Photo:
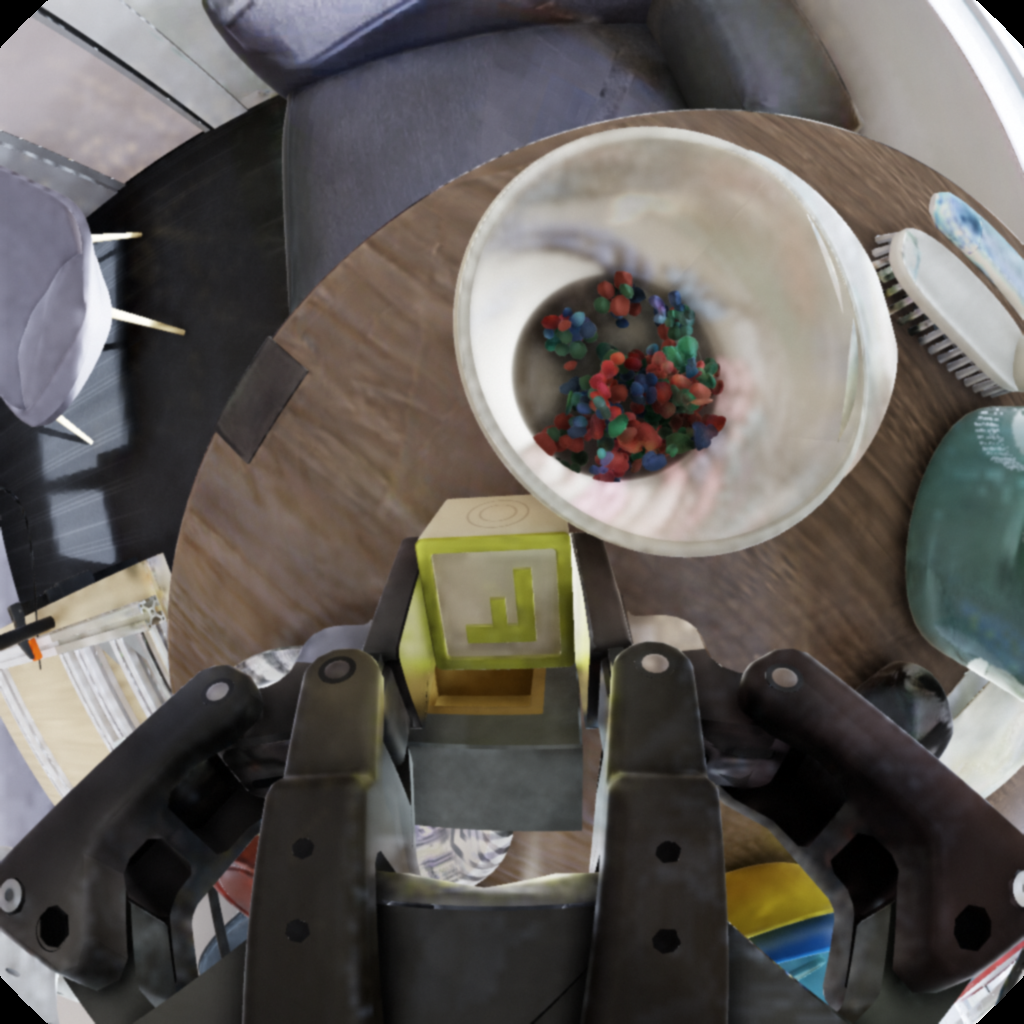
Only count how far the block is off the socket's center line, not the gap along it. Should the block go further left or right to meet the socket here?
left
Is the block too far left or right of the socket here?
right
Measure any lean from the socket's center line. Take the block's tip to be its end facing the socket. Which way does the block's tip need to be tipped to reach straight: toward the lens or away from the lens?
Toward the lens, by 6°.
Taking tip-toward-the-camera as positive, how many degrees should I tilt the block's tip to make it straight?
6 degrees
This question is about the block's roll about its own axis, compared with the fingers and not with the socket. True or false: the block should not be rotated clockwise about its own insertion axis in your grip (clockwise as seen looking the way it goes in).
True
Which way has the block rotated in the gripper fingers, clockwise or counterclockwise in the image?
Clockwise
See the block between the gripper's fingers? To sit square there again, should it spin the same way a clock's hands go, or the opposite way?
It should spin the opposite way to a clock's hands, by 3°.
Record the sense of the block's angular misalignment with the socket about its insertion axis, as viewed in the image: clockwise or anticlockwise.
anticlockwise
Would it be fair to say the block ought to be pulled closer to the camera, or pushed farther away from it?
pushed
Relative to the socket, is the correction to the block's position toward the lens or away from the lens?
Away from the lens
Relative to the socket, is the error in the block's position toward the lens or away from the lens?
Toward the lens
